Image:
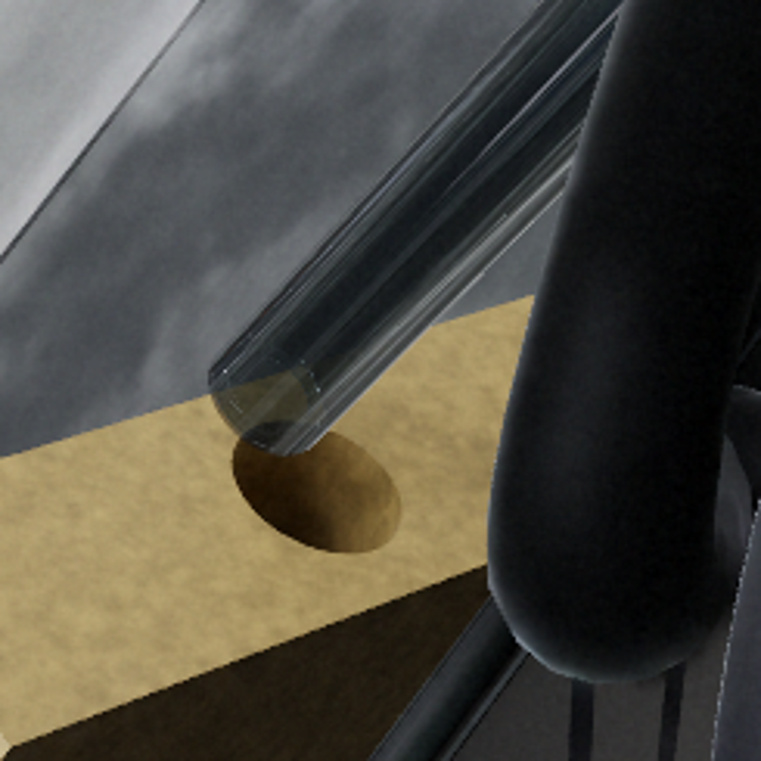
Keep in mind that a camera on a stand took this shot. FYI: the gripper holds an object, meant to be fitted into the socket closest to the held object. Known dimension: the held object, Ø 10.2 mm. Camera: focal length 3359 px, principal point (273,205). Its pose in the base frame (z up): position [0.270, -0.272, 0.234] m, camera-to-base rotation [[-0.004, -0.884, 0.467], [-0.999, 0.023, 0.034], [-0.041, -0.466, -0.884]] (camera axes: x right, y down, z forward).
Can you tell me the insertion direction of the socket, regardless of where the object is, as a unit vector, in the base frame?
[-0.39, 0.40, -0.83]

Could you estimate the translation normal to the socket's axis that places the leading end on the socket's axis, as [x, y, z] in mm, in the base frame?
[-5.6, -4.8, 0.3]

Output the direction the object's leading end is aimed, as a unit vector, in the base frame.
[-0.16, 0.52, -0.84]

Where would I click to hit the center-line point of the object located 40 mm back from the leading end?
(548,100)

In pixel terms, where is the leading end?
(267,397)

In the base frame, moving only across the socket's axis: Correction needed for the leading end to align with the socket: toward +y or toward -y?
-y

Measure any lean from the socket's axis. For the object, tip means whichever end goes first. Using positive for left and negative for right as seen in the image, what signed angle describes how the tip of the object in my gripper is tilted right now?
12°

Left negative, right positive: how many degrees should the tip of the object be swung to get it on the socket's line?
12°

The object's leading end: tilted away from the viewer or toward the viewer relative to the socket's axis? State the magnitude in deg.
away, 9°

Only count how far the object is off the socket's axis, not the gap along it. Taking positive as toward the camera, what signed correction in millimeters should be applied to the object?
+3 mm

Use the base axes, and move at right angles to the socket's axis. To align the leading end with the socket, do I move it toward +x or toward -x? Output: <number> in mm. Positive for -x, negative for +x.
6

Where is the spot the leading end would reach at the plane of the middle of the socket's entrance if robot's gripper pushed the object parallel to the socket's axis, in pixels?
(254,421)

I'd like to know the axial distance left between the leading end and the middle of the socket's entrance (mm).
3 mm

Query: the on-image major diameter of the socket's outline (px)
184 px

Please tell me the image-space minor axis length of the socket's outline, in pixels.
114 px
